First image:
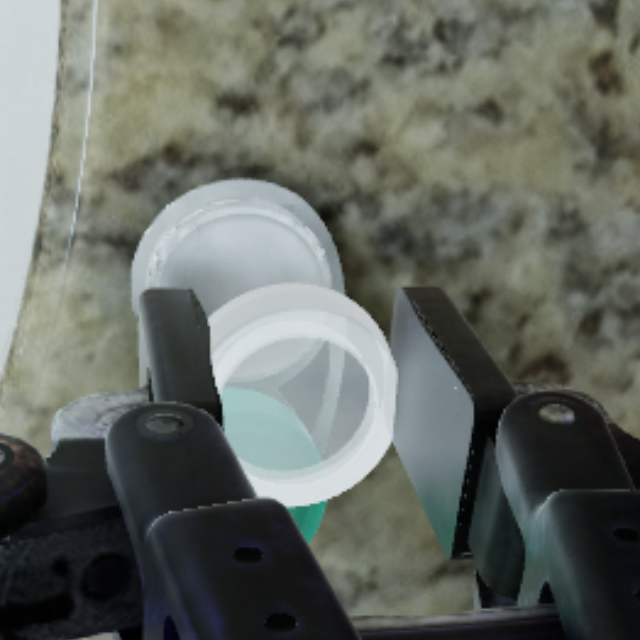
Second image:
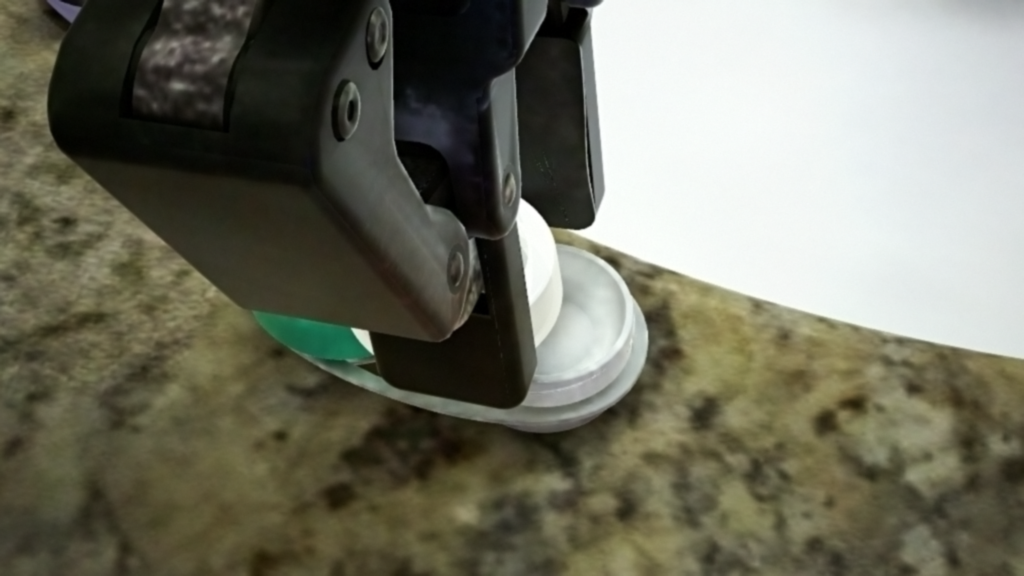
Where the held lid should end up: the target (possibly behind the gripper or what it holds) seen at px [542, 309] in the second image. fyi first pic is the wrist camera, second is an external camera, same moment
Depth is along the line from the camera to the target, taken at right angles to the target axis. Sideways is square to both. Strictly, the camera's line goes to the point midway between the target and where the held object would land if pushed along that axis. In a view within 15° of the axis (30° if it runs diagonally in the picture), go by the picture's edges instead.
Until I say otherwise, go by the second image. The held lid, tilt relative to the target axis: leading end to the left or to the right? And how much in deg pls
0°

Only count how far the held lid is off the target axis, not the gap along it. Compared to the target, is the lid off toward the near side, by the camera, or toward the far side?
Toward the near side, 1.8 mm.

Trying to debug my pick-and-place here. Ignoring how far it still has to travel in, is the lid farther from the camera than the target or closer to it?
Closer

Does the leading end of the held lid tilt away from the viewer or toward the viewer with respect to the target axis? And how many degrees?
0°
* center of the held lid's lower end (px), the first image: (285, 387)
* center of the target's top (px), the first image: (241, 296)
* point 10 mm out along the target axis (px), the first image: (251, 318)
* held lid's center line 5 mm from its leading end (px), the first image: (291, 401)
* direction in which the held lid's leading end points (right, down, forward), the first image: [0.00, -0.32, 0.95]
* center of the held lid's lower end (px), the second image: (453, 293)
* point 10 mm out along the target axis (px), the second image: (542, 265)
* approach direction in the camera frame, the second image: [0.02, 0.65, 0.76]
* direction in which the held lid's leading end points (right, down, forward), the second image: [0.02, 0.65, 0.76]
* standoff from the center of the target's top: 6.5 mm
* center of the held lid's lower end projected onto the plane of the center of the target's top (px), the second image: (454, 322)
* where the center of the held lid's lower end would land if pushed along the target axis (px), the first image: (278, 371)
